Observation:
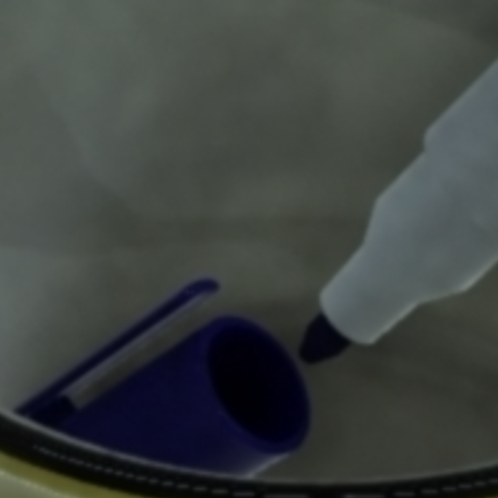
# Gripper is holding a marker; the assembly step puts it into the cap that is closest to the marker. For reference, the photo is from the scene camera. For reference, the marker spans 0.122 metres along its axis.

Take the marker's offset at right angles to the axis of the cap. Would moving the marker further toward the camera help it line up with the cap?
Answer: Yes
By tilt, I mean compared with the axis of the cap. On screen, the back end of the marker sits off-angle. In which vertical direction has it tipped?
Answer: Up
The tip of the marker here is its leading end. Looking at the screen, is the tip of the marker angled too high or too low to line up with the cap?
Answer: Too low
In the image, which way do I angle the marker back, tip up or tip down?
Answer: Tip up
